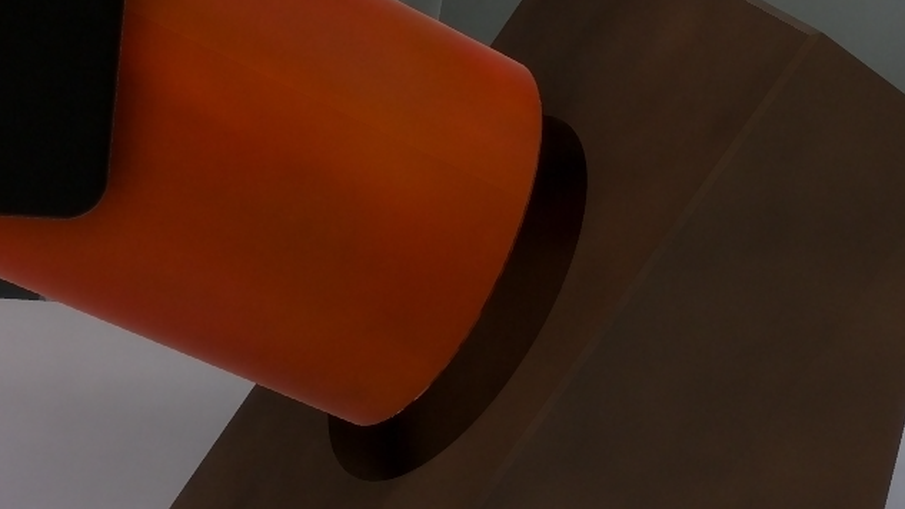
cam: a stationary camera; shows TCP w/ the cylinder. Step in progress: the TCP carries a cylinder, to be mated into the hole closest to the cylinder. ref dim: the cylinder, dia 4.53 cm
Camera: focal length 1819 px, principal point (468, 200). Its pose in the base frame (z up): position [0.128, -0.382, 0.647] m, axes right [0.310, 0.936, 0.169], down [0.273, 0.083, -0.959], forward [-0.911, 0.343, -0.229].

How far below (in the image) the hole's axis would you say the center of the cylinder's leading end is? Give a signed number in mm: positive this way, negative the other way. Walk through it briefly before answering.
Leading end at (433, 241), hole at (450, 292)
Gap along the axis ≈ 4.3 mm
Pushed straight in, it lands at (463, 259)
Its miss has a component of 35.3 px up in the image
Scale that way ≈ 8.67 px/mm
Offset = 35.3 / 8.67 = 4.1 mm
Answer: -4.1

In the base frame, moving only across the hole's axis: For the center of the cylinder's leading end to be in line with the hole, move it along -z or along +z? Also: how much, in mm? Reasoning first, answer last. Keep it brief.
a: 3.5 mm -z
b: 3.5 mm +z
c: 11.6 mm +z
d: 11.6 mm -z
Move down in the image ≈ 4.1 mm, along [0.11, -0.42, -0.90]
Move farther from the camera ≈ -1.7 mm, along [-0.99, -0.05, -0.10]
z: 4.1 × -0.9 + -1.7 × -0.1 = -3.5 mm
Answer: a

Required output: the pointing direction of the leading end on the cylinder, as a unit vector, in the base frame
[0.04, 0.95, -0.32]

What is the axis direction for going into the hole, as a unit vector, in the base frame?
[0.00, 0.90, -0.43]

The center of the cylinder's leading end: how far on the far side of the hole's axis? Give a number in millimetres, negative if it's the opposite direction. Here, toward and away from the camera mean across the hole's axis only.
+1.7

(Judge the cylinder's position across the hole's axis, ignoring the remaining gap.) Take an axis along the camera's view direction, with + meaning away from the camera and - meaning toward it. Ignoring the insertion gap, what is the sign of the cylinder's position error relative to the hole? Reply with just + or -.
+

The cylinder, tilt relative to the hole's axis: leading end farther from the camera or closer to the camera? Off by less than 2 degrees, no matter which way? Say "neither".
Closer

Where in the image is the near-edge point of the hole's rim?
(532, 344)

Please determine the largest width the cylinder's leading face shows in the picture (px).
396 px

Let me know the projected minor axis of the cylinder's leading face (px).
140 px

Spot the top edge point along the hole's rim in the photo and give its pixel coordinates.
(555, 117)

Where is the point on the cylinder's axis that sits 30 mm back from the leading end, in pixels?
(199, 133)

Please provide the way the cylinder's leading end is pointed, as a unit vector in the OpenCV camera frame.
[0.84, 0.40, 0.36]

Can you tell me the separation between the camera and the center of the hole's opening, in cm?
20.9 cm

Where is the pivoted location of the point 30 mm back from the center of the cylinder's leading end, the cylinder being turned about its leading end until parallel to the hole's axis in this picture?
(216, 109)

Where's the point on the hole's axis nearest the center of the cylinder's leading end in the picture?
(420, 275)
